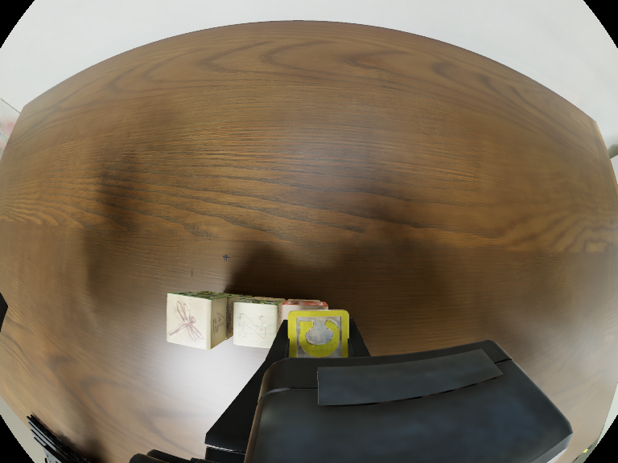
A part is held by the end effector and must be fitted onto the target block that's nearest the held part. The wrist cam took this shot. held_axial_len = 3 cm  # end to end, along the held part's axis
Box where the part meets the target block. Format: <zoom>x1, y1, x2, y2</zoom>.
<zoom>250, 270, 380, 400</zoom>
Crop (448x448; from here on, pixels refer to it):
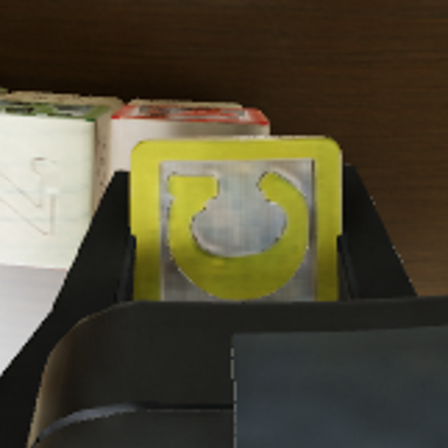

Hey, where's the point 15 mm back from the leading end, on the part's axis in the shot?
[232, 230]

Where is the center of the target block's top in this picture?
[186, 198]

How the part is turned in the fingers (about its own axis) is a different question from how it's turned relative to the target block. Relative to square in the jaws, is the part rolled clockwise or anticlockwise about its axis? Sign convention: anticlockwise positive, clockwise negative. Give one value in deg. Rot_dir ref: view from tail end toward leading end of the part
1

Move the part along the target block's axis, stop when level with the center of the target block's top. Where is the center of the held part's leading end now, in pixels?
[228, 209]

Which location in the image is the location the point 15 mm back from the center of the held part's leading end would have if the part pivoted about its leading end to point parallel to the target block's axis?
[231, 240]

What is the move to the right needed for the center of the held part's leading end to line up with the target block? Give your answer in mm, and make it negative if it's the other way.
-7.6

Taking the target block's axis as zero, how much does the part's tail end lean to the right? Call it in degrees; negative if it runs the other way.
1

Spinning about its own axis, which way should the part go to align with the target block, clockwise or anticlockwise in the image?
It should go clockwise.

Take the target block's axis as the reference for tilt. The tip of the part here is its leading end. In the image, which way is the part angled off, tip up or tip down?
Tip down

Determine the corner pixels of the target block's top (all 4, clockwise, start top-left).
[111, 115], [268, 121], [261, 277], [106, 270]

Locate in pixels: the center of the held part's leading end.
[229, 220]

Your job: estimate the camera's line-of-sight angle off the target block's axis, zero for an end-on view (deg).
11

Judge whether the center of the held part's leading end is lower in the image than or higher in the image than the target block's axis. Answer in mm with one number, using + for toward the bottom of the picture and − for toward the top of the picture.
2.0

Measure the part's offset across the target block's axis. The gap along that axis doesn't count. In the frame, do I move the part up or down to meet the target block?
up
